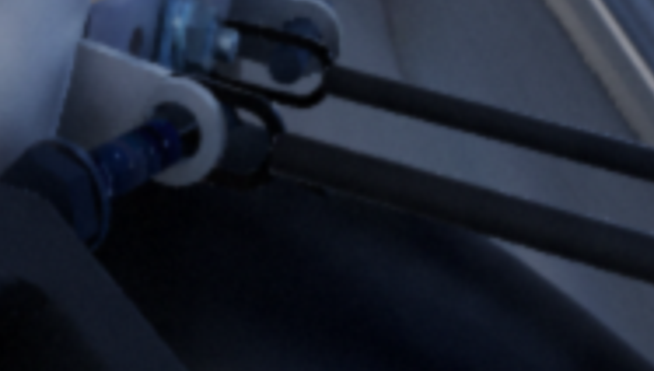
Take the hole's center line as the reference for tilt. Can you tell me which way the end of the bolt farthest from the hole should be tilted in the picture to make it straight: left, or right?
Right
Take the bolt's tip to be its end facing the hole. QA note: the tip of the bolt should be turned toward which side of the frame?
Left
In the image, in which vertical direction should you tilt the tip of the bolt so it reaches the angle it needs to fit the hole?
Down
